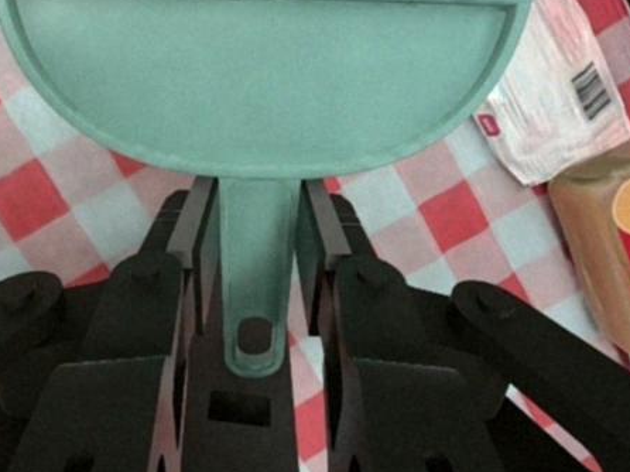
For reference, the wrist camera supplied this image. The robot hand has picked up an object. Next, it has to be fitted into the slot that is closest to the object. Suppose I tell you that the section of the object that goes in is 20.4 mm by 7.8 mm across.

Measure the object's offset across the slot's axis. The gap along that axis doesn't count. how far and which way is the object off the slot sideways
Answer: 0.8 mm right
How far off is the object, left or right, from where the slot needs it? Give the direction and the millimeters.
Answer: 0.8 mm right
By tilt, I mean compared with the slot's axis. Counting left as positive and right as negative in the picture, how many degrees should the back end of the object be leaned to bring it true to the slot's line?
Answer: -9.9°
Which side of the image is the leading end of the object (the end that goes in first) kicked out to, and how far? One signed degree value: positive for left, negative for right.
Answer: -9.9°
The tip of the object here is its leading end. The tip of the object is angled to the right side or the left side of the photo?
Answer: It is angled to the right side.
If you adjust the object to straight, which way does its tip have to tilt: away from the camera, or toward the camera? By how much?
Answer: Toward the camera, 2.2 degrees
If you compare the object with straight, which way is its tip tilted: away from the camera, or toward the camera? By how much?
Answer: Away from the camera, 2.2 degrees
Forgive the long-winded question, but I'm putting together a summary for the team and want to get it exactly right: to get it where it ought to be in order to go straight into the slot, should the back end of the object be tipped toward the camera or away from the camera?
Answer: Away
